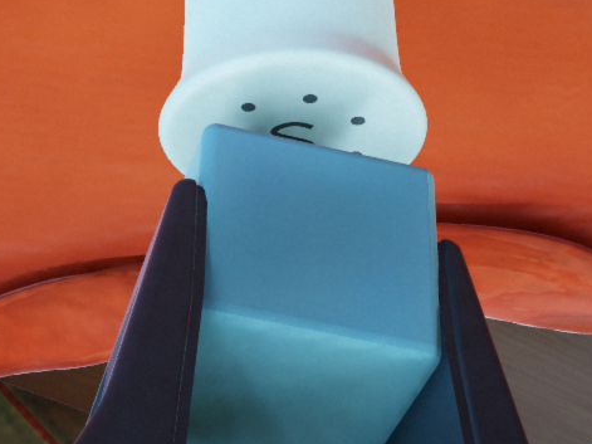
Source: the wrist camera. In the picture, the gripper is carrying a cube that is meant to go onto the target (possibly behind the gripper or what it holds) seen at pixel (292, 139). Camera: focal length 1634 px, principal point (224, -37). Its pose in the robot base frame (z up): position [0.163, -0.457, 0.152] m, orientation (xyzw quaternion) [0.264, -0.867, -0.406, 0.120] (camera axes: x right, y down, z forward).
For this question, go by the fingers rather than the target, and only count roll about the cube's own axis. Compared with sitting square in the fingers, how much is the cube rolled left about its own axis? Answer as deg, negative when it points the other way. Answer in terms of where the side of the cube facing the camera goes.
+1.7
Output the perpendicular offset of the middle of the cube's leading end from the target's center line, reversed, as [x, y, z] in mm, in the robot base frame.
[-1.6, 1.4, 0.0]
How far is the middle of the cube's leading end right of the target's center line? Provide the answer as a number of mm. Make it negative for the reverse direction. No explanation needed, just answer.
-0.4
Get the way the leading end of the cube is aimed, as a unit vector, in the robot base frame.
[-0.11, 0.08, -0.99]
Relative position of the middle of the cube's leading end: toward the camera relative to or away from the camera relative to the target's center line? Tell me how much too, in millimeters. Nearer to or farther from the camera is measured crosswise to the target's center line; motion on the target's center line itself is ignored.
toward, 2.1 mm
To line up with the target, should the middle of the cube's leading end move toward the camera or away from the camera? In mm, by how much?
away, 2.1 mm
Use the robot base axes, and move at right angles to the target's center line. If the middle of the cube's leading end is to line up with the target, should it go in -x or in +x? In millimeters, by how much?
-x, 1.6 mm
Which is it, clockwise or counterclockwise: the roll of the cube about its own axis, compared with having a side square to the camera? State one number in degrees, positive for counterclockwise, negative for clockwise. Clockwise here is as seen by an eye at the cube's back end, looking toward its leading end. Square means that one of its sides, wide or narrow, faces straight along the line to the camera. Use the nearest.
-15.1
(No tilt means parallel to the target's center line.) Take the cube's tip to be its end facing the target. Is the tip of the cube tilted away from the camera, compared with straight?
Yes
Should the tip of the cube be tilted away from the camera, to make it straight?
No
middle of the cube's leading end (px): (290, 210)
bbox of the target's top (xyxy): [160, 59, 427, 209]
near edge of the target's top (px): (291, 58)
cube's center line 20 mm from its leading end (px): (285, 376)
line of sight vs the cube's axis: 51.4°
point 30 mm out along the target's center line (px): (298, 397)
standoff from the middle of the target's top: 10.2 mm
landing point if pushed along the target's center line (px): (288, 128)
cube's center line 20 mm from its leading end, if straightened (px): (294, 390)
